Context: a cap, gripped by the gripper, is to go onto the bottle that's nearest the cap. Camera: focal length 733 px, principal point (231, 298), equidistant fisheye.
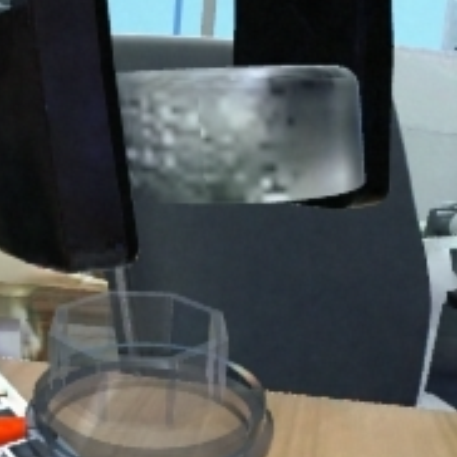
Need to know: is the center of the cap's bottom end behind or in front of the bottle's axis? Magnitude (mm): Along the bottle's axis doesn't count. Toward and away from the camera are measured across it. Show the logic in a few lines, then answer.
Lower end at (233, 180), bottle at (138, 322)
Gap along the axis ≈ 18.1 mm
Pushed straight on, it lands at (220, 343)
Its miss has a component of 15.8 px toward the viewer
Scale that way ≈ 3.65 px/mm
Offset = 15.8 / 3.65 = 4.3 mm
So: in front, 4.3 mm

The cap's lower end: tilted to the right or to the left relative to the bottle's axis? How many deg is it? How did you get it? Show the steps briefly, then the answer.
Lower end at (233, 180)
10 mm back along its center line: (230, 81)
If it were straight, that would be at (241, 81)
The difference has a component of 10.7 px to the left
At about 10.15 px/mm, that's 10.7 / 10.15 = 1.1 mm
Its tail end leans asin(1.1 / 10) = 6° that way, so its lower end points to the right
So: right, 6 deg

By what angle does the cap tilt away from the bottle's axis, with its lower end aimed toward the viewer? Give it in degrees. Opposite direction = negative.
3

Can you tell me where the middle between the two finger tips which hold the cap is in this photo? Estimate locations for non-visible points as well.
(198, 228)

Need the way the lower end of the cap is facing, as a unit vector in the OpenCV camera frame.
[0.03, 0.95, 0.31]
